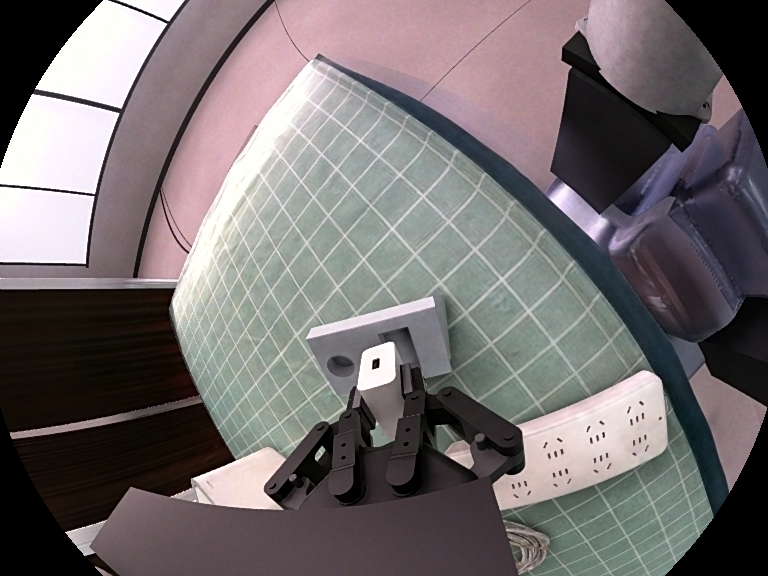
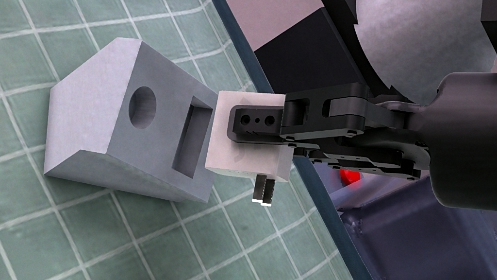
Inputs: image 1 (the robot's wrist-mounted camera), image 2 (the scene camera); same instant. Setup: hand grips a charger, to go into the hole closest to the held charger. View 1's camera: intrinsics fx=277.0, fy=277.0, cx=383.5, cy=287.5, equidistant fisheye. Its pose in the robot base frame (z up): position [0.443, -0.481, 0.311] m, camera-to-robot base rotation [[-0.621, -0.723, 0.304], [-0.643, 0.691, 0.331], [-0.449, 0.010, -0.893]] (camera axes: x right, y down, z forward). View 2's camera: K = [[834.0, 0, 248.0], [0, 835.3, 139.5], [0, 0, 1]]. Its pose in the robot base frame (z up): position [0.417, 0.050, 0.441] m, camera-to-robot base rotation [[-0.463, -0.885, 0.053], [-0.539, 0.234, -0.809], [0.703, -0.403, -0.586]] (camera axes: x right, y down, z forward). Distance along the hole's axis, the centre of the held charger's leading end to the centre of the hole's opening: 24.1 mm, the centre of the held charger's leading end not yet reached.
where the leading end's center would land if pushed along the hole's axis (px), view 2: (187, 128)

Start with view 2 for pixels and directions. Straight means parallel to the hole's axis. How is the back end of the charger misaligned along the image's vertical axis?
Tilted up
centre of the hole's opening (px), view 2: (192, 137)
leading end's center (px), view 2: (218, 133)
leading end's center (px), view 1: (389, 370)

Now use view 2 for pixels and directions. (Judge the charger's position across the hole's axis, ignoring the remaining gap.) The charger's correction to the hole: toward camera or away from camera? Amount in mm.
Away from camera, 7.1 mm.
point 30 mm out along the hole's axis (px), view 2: (230, 143)
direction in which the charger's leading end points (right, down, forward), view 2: [-0.89, -0.08, 0.45]

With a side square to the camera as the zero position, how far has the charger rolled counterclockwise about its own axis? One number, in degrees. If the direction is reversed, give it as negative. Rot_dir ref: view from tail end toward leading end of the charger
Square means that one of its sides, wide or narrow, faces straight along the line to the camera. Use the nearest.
-12
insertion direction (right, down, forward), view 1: [0.05, -0.39, 0.92]
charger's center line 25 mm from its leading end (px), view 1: (390, 389)
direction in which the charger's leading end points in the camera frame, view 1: [0.01, -0.31, 0.95]
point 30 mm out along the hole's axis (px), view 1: (401, 376)
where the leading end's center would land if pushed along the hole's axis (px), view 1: (390, 352)
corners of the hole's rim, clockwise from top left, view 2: (193, 95), (213, 108), (192, 179), (171, 167)
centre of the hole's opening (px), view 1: (401, 353)

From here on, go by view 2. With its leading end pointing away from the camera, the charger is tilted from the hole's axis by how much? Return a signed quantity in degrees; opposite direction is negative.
-5

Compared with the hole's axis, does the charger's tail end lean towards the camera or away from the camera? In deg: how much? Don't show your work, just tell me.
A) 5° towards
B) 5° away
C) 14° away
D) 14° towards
B
